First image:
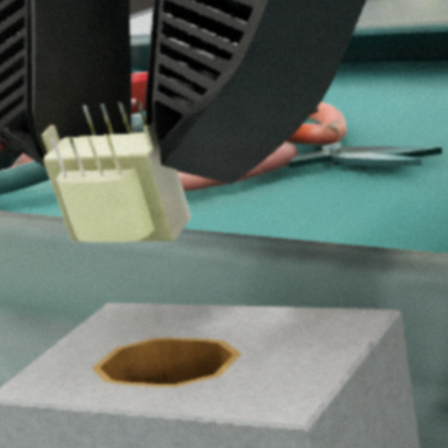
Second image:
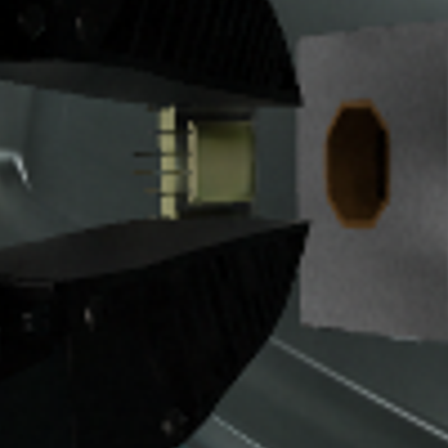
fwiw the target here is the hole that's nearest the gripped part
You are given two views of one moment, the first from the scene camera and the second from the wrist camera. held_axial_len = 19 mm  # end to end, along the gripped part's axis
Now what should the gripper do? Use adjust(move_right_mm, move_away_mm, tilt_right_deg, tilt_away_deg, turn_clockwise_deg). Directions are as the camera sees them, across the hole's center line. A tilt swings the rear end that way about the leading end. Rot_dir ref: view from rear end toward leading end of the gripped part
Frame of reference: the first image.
adjust(1.3, 1.0, 6, 11, 0)
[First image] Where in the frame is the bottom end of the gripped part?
(131, 231)
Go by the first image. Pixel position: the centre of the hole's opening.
(165, 361)
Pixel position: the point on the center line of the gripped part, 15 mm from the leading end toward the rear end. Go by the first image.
(102, 141)
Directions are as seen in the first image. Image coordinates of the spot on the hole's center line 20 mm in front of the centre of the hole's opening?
(141, 238)
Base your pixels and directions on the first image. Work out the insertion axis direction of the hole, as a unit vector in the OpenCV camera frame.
[0.21, 0.94, 0.26]
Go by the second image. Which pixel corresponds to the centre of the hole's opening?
(356, 164)
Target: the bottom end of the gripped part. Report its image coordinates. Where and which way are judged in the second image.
(250, 161)
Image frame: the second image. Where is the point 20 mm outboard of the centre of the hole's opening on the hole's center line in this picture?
(265, 165)
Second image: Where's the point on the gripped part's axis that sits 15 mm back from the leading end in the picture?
(164, 163)
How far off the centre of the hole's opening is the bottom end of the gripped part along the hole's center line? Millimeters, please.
21.8 mm
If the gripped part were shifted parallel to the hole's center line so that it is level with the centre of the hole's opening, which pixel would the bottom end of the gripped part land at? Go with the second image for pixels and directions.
(350, 161)
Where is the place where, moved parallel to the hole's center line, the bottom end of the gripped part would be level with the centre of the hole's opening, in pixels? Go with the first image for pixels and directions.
(157, 365)
